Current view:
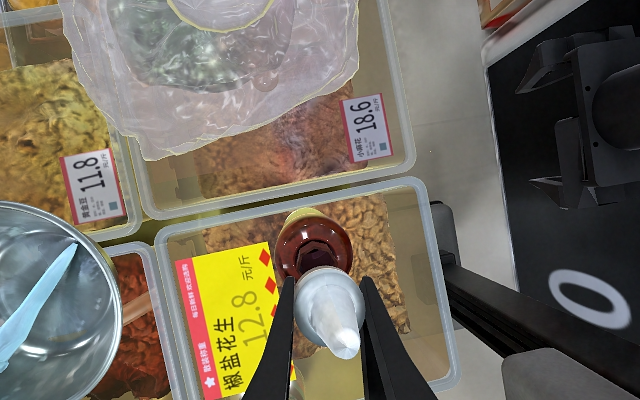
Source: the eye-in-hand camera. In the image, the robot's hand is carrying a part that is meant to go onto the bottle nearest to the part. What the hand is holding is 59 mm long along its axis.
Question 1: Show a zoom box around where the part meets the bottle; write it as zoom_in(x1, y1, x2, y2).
zoom_in(210, 120, 490, 400)
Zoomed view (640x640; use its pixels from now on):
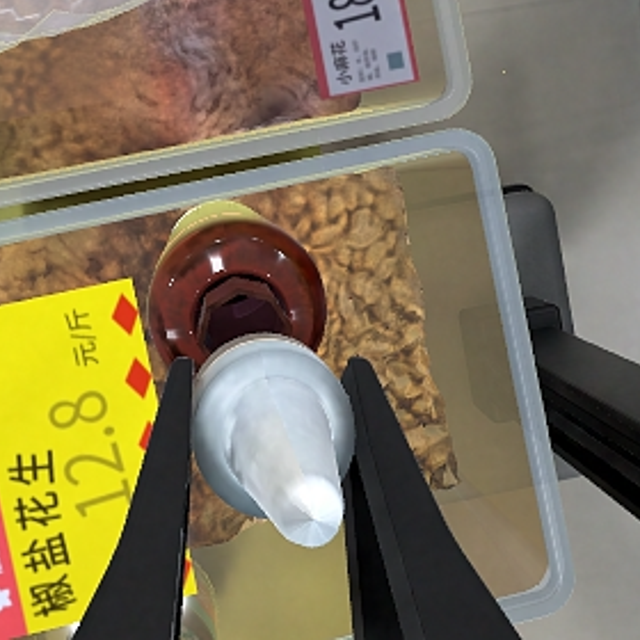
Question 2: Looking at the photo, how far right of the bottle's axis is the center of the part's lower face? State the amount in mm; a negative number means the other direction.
+1
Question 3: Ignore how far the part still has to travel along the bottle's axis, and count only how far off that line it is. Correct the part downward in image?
No
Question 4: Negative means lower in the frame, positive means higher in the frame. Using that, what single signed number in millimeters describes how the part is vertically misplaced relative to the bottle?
-6 mm
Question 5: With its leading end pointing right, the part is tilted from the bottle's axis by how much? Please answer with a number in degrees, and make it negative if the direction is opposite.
-1
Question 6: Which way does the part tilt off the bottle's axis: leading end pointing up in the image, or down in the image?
down
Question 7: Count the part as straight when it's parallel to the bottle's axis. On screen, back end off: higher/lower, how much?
Higher, 7°
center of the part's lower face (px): [262, 407]
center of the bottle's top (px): [245, 335]
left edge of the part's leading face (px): [187, 409]
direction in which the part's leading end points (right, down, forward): [-0.08, 0.10, 0.99]
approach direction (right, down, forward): [-0.07, -0.02, 1.00]
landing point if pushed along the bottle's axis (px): [250, 360]
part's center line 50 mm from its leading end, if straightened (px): [298, 543]
